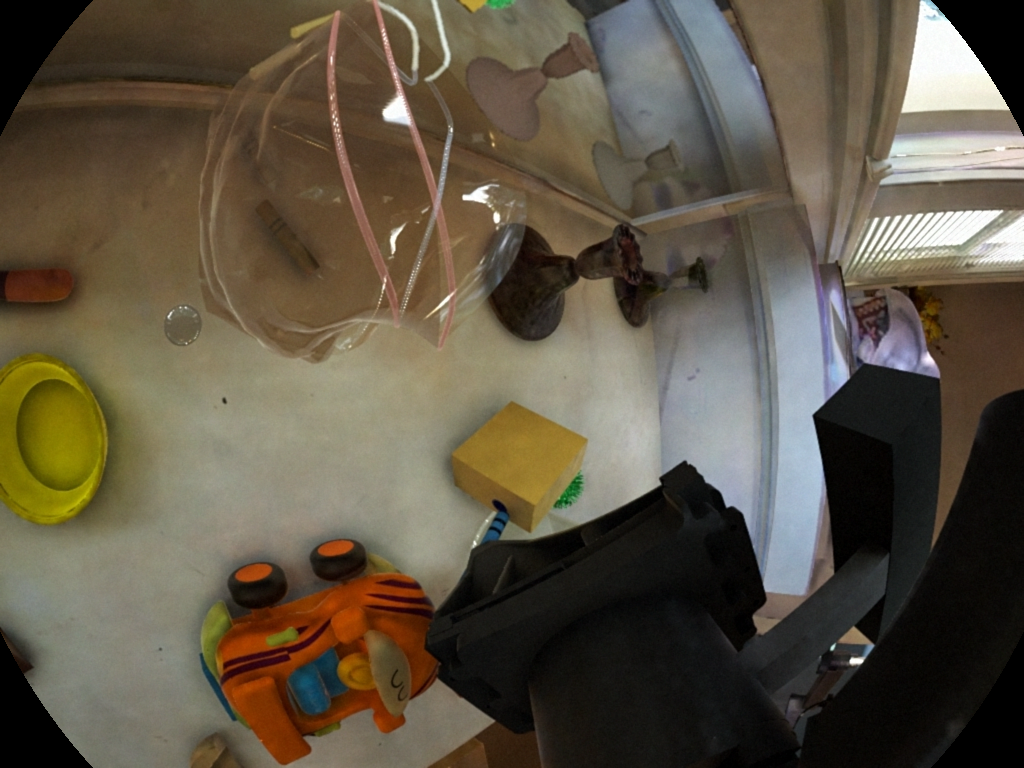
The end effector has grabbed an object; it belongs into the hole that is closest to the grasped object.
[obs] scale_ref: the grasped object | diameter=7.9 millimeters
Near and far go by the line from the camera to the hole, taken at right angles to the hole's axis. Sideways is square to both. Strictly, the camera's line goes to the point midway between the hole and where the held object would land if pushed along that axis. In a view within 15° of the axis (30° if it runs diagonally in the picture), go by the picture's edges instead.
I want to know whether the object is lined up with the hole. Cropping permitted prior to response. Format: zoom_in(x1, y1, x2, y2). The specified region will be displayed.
zoom_in(440, 470, 540, 570)
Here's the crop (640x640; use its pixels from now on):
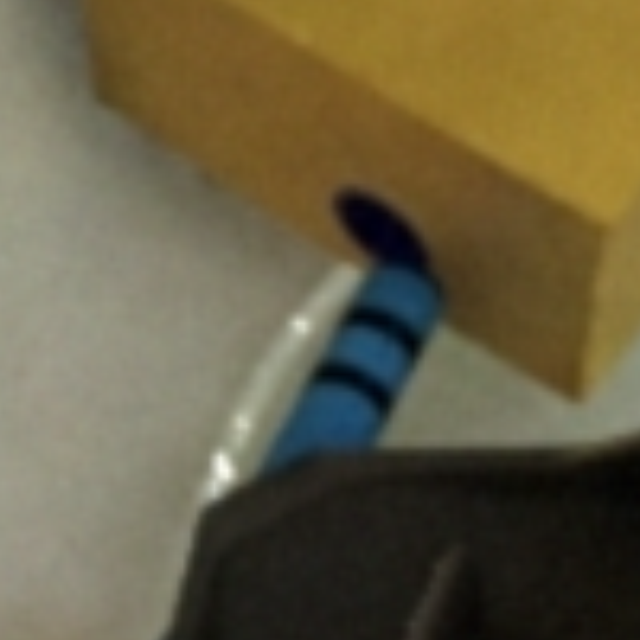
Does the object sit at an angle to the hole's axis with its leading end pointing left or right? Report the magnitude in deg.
11 degrees left
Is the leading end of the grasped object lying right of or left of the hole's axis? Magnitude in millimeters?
5.0 mm right
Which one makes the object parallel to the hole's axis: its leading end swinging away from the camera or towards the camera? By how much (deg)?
14 degrees towards
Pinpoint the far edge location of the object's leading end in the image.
(392, 304)
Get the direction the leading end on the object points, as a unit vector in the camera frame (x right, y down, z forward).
[0.34, -0.44, 0.83]
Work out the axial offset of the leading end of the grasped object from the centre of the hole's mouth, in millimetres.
1.5
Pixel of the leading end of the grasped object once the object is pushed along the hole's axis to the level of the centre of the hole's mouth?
(418, 274)
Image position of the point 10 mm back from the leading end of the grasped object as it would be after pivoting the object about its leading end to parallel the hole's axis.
(341, 359)
